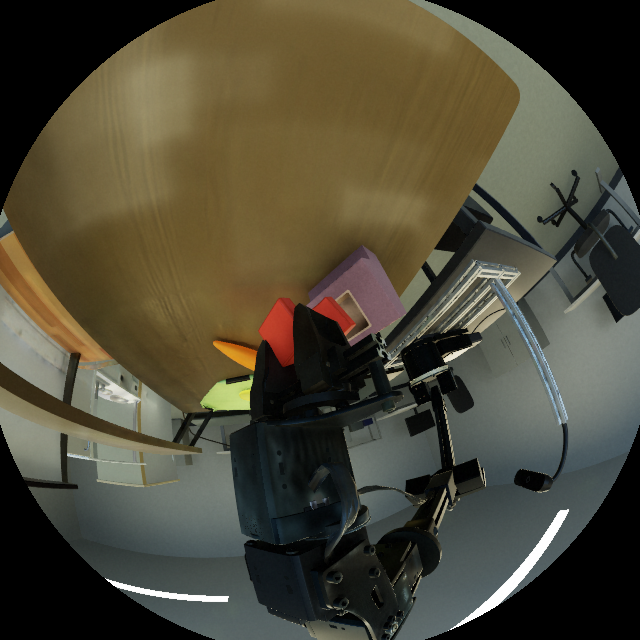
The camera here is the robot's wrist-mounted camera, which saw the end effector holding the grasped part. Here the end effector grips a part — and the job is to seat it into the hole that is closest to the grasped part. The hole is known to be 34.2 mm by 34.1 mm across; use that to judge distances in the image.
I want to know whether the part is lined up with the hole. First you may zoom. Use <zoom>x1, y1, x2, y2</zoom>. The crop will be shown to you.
<zoom>250, 230, 430, 410</zoom>
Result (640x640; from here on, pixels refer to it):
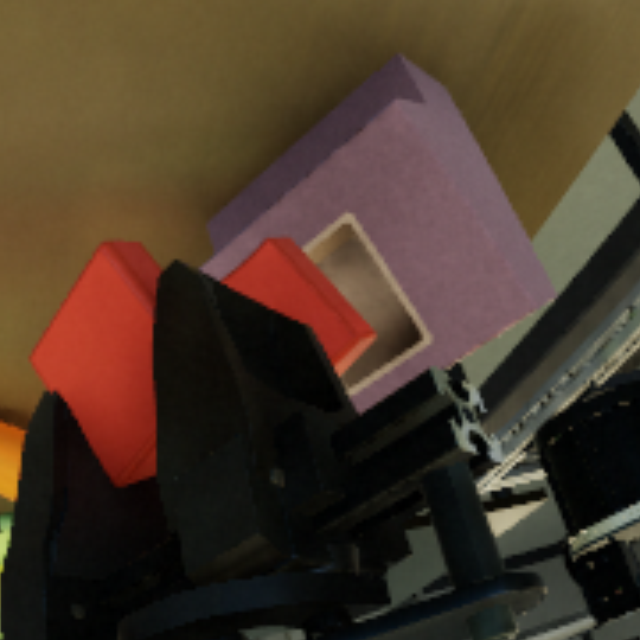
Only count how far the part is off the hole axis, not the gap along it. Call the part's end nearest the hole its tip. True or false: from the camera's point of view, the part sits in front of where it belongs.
True
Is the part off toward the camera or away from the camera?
toward the camera
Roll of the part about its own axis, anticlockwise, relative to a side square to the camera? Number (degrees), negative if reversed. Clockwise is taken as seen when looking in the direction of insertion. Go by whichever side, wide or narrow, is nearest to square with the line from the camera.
33
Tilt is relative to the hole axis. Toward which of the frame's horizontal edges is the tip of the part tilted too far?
Toward the bottom edge
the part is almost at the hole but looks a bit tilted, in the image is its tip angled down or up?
its tip is angled down.
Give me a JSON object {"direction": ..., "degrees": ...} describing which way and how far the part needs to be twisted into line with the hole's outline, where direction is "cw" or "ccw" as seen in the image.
{"direction": "cw", "degrees": 12}
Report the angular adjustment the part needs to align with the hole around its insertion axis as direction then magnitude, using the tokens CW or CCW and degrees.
CW 12
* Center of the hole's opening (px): (335, 315)
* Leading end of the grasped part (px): (293, 330)
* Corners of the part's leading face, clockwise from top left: (290, 233), (380, 334), (296, 424), (216, 327)
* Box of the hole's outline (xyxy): [254, 219, 424, 406]
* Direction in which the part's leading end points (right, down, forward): [0.57, -0.10, 0.81]
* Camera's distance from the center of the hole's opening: 20.6 cm
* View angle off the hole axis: 29°
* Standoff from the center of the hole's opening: 27 mm
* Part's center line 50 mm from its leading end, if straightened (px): (145, 379)
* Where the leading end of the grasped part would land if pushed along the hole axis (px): (348, 312)
